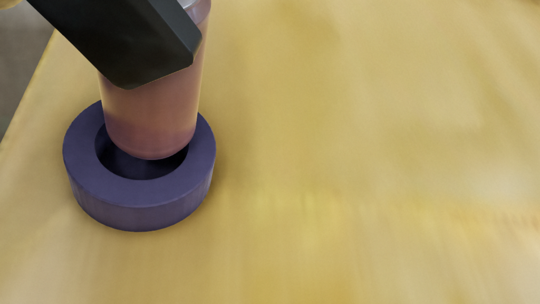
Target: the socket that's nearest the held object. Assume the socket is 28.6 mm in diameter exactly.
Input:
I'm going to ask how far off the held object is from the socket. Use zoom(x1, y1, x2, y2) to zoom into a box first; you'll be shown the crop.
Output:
zoom(30, 20, 250, 240)
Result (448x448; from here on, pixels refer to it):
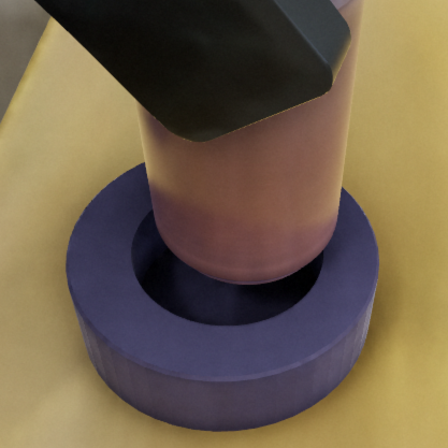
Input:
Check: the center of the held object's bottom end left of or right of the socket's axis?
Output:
Right
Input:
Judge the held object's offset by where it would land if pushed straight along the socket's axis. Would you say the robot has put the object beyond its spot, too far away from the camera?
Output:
Yes
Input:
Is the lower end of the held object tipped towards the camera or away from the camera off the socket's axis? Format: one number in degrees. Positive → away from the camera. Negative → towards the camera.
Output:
4
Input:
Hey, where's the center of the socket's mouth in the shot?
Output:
[230, 249]
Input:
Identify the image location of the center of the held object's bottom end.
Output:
[248, 222]
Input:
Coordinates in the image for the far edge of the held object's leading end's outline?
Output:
[247, 162]
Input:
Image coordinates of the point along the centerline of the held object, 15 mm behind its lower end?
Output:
[247, 160]
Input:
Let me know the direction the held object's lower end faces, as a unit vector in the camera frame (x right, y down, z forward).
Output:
[-0.22, 0.55, 0.80]
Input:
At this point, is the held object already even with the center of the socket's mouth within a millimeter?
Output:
Yes
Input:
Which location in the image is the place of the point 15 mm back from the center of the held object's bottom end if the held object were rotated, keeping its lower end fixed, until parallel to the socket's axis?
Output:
[248, 155]
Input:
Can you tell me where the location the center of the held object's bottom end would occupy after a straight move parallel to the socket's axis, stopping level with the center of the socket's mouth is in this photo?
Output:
[248, 226]
